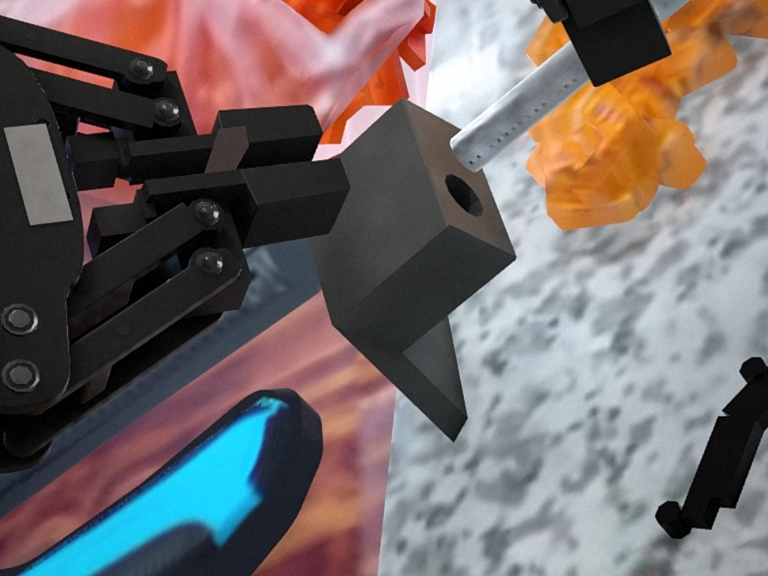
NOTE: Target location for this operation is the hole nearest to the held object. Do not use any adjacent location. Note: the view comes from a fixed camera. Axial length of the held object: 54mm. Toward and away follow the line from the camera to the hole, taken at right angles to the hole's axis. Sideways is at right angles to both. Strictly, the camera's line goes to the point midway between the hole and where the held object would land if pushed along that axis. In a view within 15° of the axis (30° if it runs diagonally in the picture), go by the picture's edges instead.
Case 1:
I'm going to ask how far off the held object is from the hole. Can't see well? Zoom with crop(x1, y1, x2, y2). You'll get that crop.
crop(390, 0, 630, 240)
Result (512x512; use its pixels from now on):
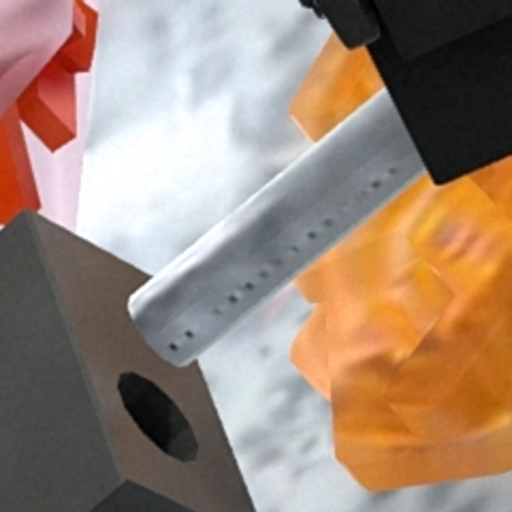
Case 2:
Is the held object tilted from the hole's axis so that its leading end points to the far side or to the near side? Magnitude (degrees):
0°
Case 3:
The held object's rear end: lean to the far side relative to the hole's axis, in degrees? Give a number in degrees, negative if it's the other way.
0
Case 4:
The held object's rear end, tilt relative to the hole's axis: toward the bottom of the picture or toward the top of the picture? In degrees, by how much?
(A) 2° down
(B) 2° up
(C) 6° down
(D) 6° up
A
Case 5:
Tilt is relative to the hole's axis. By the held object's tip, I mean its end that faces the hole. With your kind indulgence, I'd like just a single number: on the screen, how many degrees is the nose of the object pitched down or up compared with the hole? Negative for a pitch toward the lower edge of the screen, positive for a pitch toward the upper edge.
+2°
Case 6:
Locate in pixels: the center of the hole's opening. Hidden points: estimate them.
(158, 416)
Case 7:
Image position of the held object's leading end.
(158, 331)
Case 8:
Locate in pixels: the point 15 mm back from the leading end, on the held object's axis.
(281, 230)
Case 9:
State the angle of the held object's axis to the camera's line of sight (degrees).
68
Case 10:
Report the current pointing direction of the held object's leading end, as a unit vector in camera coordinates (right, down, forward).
[-0.70, 0.55, 0.45]
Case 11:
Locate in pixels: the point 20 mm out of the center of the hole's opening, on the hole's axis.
(317, 279)
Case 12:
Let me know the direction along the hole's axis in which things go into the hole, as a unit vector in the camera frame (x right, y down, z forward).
[-0.68, 0.58, 0.46]
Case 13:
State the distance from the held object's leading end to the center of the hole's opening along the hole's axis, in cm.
0.51
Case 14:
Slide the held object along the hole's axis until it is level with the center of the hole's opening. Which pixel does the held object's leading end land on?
(119, 365)
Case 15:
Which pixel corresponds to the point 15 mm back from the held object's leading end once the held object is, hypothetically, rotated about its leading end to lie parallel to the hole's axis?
(278, 226)
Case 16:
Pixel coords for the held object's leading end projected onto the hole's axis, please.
(197, 382)
